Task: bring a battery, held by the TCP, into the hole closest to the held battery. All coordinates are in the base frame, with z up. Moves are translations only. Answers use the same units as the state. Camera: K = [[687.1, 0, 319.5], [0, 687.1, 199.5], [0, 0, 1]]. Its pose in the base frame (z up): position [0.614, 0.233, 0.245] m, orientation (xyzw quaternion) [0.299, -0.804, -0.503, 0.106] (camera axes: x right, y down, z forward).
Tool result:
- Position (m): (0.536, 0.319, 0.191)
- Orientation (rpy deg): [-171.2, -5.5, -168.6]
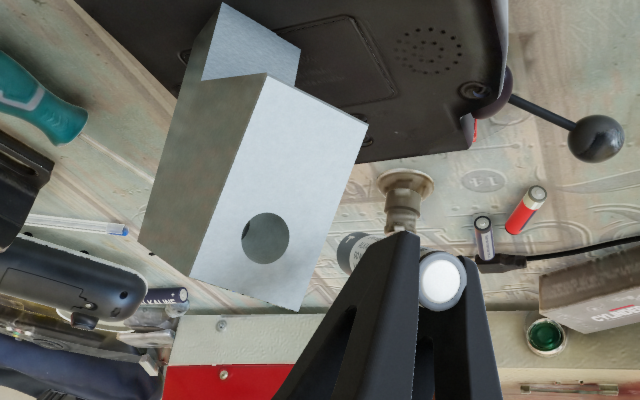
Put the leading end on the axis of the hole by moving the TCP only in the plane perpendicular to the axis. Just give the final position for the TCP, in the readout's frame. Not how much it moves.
(0.551, 0.321, 0.195)
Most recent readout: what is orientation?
[-171.2, -5.5, -168.6]
